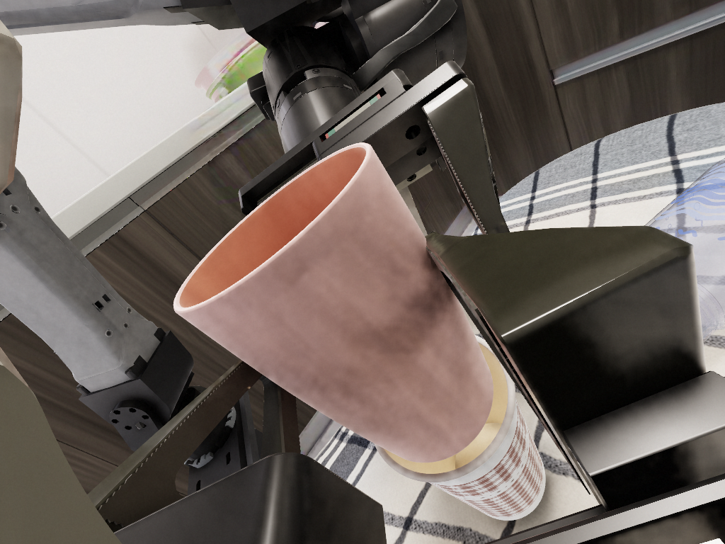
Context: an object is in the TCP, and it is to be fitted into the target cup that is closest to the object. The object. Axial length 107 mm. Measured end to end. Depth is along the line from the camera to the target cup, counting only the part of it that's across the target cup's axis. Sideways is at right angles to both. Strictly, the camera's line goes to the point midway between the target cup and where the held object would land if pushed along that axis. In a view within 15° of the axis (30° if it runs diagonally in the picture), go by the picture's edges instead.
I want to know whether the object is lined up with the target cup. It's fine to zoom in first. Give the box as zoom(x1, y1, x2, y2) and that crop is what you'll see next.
zoom(220, 104, 660, 544)
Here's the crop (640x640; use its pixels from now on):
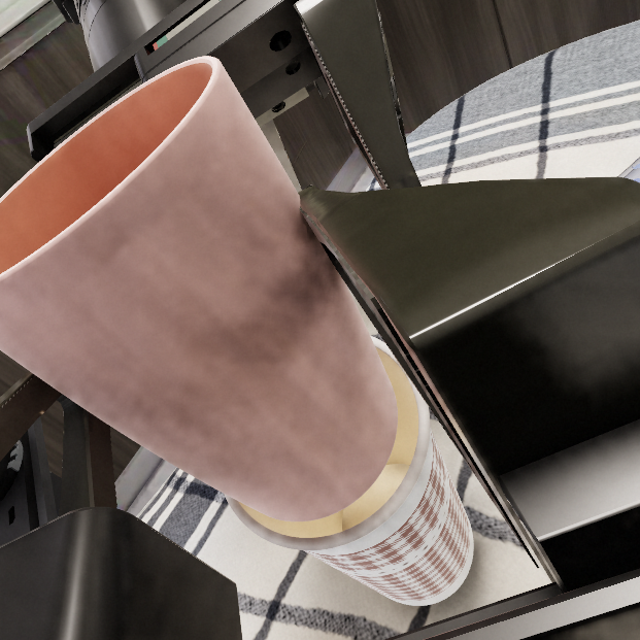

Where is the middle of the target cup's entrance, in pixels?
(308, 420)

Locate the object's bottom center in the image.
(305, 422)

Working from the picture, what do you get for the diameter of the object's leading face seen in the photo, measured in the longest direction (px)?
188 px

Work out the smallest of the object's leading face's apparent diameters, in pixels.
160 px

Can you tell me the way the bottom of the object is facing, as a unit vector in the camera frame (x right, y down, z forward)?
[0.56, 0.69, 0.47]

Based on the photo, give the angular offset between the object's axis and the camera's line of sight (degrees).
38 degrees

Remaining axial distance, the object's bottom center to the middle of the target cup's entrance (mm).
4 mm

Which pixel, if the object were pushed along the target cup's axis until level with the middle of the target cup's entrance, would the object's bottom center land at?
(310, 428)

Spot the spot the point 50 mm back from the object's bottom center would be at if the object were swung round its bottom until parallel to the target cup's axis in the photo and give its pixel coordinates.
(221, 327)

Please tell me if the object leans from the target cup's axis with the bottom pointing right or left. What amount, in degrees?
0 degrees

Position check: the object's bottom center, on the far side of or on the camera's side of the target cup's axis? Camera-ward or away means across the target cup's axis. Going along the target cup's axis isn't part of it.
camera's side

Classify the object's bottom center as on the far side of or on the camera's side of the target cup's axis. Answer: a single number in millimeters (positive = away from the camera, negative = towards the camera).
-3

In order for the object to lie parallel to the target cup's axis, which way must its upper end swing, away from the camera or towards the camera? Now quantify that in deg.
0 degrees

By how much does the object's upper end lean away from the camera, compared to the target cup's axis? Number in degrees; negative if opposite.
0

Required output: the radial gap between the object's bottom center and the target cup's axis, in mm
3 mm
